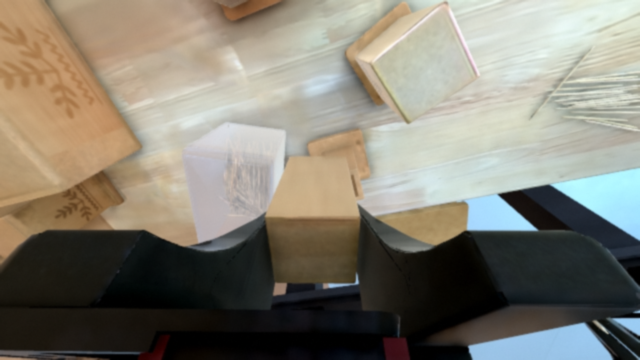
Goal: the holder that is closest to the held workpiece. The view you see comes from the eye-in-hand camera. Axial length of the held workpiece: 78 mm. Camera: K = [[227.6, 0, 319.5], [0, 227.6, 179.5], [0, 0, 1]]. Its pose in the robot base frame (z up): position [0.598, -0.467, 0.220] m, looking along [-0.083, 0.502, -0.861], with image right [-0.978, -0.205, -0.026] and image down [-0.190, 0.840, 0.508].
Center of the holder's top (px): (342, 188)
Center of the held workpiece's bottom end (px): (318, 181)
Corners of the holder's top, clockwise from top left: (319, 177), (357, 168), (365, 199), (329, 207)
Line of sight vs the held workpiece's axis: 26°
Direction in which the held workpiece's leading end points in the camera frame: [0.02, -0.43, 0.90]
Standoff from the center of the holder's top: 7.7 mm
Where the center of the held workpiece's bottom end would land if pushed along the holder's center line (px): (318, 176)
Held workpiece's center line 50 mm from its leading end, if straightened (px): (315, 225)
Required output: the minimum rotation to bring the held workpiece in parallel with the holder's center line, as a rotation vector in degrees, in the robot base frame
[-5, -1, 0]
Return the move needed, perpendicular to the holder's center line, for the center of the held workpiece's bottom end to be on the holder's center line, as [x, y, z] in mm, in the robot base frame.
[-22.2, 6.7, 0.0]
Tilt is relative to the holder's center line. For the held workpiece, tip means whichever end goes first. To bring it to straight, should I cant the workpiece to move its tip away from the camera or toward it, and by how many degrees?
Tip toward the camera, 5°
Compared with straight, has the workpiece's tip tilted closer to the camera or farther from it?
Farther from the camera.
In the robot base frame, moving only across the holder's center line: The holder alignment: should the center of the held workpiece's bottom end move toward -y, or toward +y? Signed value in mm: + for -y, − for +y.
-6.7
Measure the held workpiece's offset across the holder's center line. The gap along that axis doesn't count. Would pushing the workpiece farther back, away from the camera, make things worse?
No
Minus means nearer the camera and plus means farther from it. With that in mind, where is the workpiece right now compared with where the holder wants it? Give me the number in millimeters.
-12.1 mm
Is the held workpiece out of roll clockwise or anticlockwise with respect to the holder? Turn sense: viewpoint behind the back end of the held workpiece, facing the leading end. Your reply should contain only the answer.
Clockwise
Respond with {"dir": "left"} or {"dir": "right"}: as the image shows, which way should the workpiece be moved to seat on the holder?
{"dir": "right"}
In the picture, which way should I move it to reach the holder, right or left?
right
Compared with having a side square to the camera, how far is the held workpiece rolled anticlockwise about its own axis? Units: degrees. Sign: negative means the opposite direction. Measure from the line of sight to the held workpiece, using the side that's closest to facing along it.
+4
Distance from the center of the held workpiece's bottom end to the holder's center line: 23.2 mm
